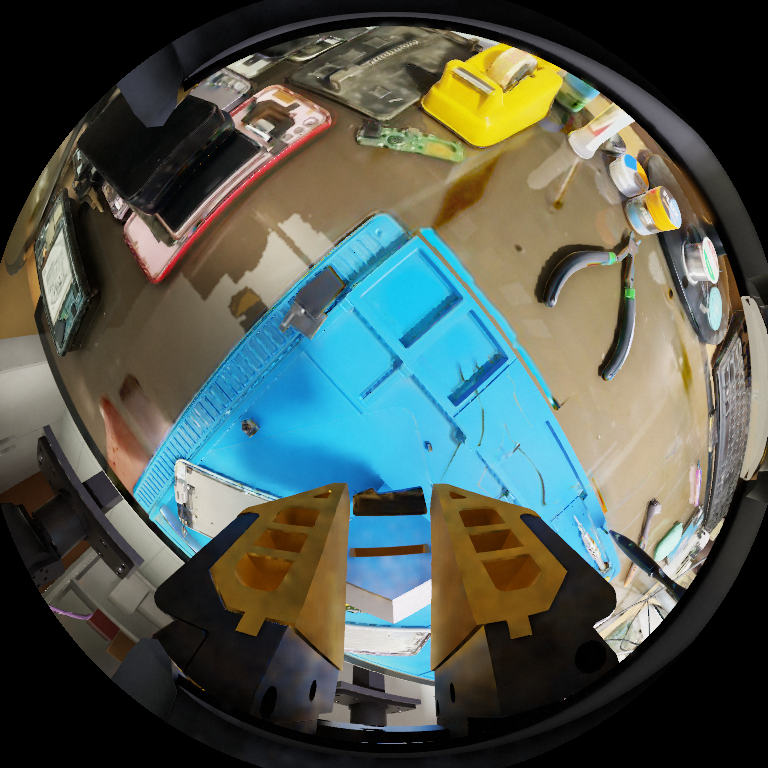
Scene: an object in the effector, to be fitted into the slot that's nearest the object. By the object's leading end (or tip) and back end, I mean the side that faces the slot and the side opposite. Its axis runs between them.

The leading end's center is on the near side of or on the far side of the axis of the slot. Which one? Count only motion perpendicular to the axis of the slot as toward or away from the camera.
Near side

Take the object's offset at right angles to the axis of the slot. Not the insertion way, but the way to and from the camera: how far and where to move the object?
5 mm farther from the camera

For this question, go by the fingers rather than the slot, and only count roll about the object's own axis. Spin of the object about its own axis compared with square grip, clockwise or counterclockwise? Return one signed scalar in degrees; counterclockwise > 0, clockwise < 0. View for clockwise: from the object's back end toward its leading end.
0

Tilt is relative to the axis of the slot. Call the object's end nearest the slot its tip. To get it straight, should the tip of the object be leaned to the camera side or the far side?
Lean it 8° to the far side.

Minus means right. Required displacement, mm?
1 mm

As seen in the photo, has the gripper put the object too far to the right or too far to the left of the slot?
It has put it too far to the right.

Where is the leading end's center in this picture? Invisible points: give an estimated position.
(390, 514)

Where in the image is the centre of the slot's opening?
(389, 551)

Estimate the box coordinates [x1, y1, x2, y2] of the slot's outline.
[353, 544, 425, 556]

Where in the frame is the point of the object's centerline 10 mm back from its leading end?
(389, 490)

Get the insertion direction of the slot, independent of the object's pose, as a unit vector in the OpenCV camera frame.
[0.05, 0.98, 0.19]

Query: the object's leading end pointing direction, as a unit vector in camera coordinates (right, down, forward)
[0.03, 1.00, 0.05]

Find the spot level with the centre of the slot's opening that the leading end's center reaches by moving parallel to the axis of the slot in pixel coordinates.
(392, 559)
